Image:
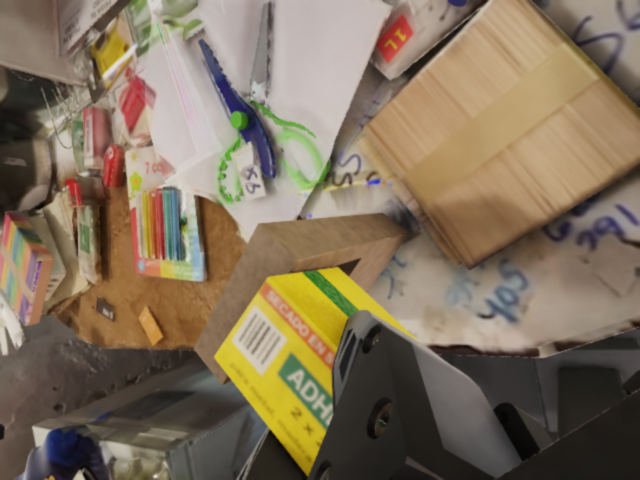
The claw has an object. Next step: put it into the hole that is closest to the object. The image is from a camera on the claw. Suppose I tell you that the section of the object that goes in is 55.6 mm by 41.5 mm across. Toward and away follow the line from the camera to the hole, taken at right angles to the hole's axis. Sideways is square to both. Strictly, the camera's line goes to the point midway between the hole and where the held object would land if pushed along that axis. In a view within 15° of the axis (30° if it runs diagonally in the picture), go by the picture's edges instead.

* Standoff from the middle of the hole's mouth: 1.0 mm

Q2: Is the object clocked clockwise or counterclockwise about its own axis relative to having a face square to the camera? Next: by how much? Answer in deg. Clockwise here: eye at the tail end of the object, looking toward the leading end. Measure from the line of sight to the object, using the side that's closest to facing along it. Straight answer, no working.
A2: 30 degrees counterclockwise

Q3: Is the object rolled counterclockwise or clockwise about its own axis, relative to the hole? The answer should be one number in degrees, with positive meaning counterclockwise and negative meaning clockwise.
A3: -7

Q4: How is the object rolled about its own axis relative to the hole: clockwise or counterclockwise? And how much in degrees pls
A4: 7 degrees clockwise
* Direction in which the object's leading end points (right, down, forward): [-0.70, -0.60, 0.38]

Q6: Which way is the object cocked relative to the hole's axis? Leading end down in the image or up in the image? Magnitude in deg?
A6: 0 degrees
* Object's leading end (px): x=281, y=305
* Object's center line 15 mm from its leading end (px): x=305, y=330
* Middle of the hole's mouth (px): x=314, y=297

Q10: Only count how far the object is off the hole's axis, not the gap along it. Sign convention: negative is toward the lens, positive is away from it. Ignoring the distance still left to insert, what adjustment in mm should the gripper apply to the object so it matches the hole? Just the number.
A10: 31.6

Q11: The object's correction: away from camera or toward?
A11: Away from the camera.
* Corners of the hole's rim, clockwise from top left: x=302, y=276, x=361, y=257, x=323, y=313, x=259, y=345
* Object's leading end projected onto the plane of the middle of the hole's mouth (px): x=279, y=304

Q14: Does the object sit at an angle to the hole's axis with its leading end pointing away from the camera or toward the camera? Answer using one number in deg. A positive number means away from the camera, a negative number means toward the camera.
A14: 1
